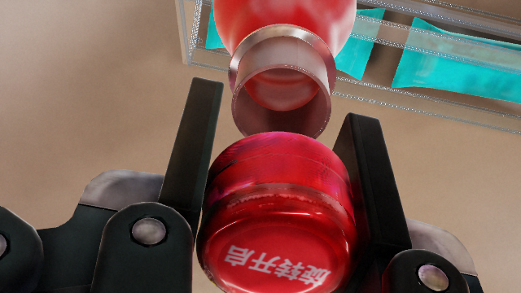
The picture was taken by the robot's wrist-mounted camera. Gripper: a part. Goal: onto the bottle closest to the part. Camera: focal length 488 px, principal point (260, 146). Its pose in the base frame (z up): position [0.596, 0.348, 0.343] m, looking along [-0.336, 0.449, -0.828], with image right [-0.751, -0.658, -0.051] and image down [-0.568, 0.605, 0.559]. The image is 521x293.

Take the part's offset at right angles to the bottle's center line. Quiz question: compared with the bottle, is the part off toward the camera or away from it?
Away from it
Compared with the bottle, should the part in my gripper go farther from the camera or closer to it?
It should go closer to the camera.
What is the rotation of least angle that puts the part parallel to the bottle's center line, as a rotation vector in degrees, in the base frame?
[3, 4, 0]
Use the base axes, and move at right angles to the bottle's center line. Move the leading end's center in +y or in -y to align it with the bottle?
-y
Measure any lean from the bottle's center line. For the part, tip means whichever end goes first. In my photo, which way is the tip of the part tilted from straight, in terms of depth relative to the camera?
Toward the camera
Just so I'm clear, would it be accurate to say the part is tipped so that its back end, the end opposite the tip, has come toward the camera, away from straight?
No
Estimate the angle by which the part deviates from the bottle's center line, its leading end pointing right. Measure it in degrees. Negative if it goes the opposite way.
-1
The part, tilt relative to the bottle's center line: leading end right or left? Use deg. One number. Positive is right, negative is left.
-1
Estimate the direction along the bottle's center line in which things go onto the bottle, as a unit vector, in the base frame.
[0.00, 0.00, -1.00]
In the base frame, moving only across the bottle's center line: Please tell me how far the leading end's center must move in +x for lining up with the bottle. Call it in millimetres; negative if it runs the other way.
+1.9
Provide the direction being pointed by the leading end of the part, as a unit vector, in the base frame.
[0.08, -0.05, -1.00]
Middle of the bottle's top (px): (281, 110)
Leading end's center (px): (277, 186)
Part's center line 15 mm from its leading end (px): (277, 246)
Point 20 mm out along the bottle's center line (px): (279, 159)
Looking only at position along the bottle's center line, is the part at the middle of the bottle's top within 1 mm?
No
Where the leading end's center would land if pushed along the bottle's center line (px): (279, 121)
